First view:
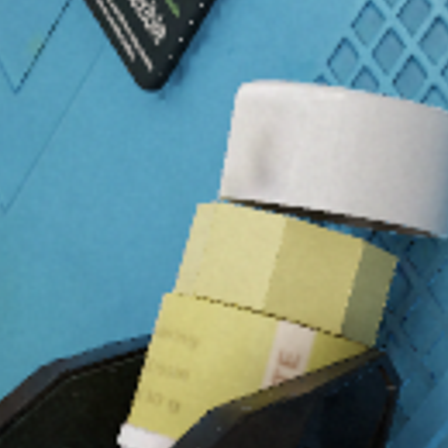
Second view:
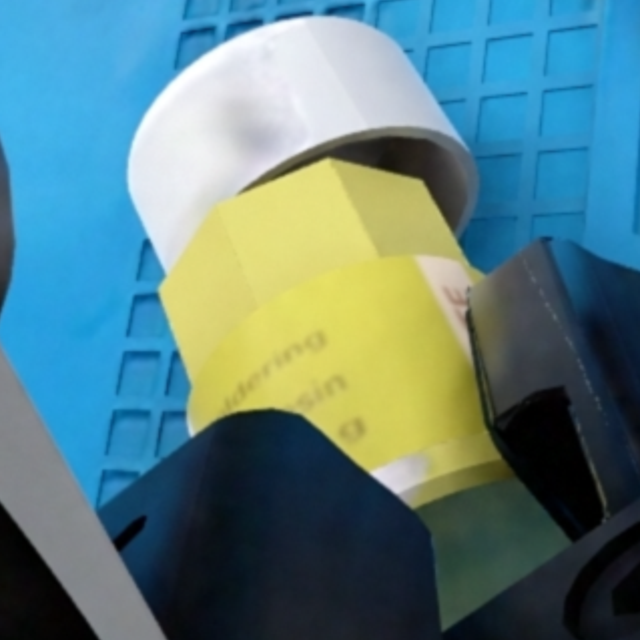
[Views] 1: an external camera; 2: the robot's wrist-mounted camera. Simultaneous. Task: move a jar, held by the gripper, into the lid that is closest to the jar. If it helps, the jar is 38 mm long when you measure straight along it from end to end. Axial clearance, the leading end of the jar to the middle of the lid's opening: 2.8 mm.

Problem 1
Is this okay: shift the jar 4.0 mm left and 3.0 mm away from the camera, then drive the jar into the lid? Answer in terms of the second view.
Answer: No. That move goes the wrong way. Swing the jar's rear end 3° right and 6° away from the camera, pivoting on its leading end. Shift the jar 4.0 mm right and 3.0 mm away from the camera. Then push it straight in.
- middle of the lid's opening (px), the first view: [333, 218]
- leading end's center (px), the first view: [297, 230]
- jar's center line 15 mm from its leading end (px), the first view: [269, 328]
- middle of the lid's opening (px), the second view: [333, 244]
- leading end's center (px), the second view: [303, 268]
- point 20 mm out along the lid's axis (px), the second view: [417, 395]
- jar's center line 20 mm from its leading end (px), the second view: [372, 421]
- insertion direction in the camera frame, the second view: [-0.41, -0.74, 0.53]
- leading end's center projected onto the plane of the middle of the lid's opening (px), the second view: [292, 249]
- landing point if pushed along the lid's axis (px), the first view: [300, 212]

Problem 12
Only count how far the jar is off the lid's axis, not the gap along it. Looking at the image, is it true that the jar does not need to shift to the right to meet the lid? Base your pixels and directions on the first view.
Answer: No

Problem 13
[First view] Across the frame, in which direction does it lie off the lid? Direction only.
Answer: left
